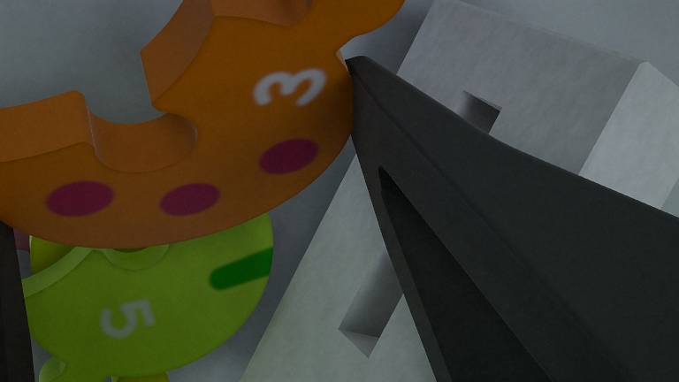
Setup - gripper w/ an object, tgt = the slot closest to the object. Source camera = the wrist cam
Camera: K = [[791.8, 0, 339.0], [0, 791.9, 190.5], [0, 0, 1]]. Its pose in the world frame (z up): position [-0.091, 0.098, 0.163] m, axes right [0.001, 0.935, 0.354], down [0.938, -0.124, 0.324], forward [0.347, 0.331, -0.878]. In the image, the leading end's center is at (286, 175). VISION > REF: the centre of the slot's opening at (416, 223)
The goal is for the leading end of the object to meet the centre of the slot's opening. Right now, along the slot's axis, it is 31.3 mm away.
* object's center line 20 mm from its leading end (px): (193, 138)
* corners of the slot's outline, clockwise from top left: (463, 90), (502, 107), (368, 358), (337, 329)
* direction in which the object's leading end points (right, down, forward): [0.57, 0.24, 0.79]
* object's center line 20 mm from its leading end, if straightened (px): (177, 135)
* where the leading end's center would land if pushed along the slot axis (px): (416, 223)
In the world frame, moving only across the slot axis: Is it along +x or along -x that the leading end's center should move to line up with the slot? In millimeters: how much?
0.1 mm +x
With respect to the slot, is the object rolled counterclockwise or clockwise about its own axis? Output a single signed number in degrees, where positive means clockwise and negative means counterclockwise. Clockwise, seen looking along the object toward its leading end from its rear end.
32
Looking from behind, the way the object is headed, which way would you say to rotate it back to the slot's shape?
Counterclockwise.
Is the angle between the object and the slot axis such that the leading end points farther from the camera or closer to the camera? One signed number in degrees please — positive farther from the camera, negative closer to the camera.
11
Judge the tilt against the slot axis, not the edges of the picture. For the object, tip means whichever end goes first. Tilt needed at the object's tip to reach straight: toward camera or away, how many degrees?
Toward, 11°
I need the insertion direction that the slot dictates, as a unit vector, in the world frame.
[0.47, 0.85, -0.24]
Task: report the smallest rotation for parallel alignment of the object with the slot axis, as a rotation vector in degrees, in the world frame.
[10, -4, 3]
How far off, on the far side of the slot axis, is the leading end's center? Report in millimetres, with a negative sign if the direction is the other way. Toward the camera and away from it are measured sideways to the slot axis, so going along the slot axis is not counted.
-0.1
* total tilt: 11 degrees
